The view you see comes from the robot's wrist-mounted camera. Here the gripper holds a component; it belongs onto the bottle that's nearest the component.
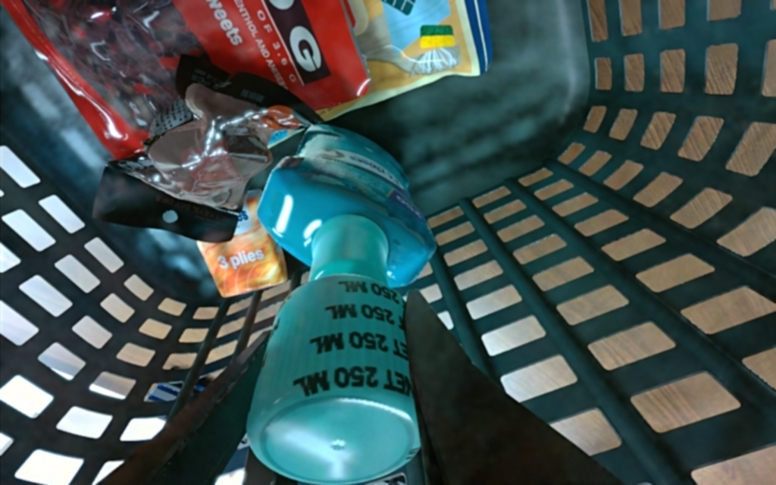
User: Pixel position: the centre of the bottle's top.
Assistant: [348, 297]
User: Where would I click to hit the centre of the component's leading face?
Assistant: [346, 326]
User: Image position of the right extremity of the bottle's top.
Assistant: [389, 298]
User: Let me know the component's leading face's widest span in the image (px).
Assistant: 136
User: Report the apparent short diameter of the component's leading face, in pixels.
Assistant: 101
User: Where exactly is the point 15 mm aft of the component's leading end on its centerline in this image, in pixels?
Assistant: [342, 378]
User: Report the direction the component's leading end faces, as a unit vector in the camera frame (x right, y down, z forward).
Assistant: [-0.06, -0.49, 0.87]
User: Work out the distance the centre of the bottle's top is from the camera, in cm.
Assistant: 9.7 cm
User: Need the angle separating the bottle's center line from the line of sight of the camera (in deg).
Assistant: 37.0
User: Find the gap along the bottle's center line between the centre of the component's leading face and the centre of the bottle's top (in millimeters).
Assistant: 15.1
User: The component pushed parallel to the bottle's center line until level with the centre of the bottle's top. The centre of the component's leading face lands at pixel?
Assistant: [347, 290]
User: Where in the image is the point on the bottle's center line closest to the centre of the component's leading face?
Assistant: [346, 334]
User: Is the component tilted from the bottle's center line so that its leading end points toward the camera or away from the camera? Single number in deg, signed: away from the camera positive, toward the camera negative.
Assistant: -2.2
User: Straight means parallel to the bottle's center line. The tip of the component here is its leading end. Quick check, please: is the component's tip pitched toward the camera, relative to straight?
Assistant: Yes
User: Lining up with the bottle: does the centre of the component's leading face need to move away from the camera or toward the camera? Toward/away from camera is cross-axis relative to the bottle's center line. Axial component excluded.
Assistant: away
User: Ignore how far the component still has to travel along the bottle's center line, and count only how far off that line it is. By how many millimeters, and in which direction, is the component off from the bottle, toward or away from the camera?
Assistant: 2.6 mm toward the camera
